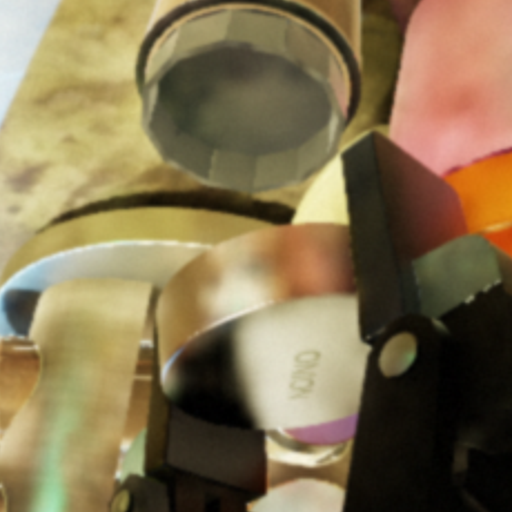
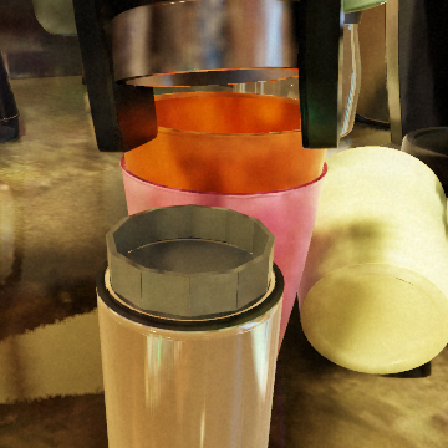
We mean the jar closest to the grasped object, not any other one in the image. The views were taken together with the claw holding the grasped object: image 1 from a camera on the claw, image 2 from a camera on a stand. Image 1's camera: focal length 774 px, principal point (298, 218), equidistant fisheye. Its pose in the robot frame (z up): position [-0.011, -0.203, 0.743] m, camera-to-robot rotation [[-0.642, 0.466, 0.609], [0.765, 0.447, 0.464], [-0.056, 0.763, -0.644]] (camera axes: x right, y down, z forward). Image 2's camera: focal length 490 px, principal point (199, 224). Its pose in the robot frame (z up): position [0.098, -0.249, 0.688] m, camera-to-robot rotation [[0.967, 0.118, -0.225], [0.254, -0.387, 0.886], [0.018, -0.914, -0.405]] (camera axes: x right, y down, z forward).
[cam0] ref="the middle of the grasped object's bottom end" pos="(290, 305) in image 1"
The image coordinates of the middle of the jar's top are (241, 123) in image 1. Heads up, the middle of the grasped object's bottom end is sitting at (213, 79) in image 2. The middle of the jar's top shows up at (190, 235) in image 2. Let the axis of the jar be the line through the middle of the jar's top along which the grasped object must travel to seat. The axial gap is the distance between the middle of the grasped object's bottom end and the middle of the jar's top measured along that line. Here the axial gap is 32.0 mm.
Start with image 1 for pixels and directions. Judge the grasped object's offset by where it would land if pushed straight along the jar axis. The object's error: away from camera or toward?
Away from the camera.
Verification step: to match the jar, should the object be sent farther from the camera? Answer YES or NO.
NO
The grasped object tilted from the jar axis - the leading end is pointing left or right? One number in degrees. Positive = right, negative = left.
-12.4
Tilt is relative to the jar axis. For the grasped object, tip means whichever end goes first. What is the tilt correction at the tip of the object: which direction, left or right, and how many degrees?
Right, 12.4°
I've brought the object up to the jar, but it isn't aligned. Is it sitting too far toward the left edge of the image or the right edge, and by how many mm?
The right edge, 11.8 mm
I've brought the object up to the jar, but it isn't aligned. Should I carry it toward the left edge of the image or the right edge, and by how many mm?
The left edge, 11.8 mm
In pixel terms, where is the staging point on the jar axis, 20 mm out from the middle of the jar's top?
(228, 207)
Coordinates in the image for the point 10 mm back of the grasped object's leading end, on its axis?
(300, 359)
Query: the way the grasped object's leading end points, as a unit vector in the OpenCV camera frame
[-0.16, -0.77, 0.62]
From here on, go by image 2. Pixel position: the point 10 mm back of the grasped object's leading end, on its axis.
(211, 31)
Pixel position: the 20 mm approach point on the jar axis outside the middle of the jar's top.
(191, 147)
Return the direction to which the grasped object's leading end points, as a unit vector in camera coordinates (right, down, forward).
[0.05, 0.98, 0.21]
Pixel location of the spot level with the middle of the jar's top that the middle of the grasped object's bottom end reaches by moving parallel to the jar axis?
(209, 211)
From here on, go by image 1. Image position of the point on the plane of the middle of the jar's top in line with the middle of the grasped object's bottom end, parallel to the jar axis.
(301, 164)
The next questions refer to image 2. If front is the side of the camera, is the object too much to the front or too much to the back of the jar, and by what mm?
Too much to the back, 14.1 mm.
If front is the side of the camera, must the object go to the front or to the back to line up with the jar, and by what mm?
To the front, 14.1 mm.
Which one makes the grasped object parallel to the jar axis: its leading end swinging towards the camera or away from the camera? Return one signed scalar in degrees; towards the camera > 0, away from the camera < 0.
-11.8
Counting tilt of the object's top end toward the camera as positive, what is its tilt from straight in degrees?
-11.8°
